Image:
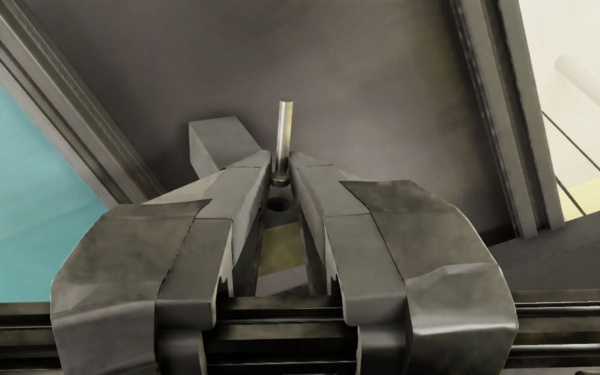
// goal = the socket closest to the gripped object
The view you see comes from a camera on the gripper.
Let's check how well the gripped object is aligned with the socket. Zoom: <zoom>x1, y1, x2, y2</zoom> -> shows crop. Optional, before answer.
<zoom>200, 110, 360, 270</zoom>
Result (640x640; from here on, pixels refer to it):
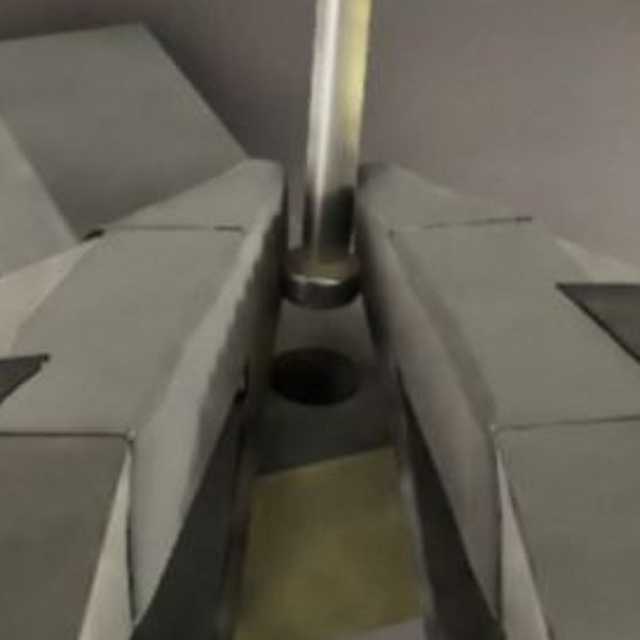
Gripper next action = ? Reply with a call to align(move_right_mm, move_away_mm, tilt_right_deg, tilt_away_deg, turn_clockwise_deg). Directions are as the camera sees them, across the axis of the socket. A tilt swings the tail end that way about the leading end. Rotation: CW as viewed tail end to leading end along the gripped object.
align(0.1, 2.7, 0, -5, 0)
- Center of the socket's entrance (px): [314, 376]
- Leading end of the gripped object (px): [318, 292]
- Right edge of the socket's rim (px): [364, 379]
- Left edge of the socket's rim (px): [264, 372]
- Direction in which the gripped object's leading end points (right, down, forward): [-0.08, 0.87, 0.48]
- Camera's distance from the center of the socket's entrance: 17.3 cm
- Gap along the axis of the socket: 10 mm
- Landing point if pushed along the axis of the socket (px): [311, 394]
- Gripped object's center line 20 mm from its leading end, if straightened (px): [334, 76]
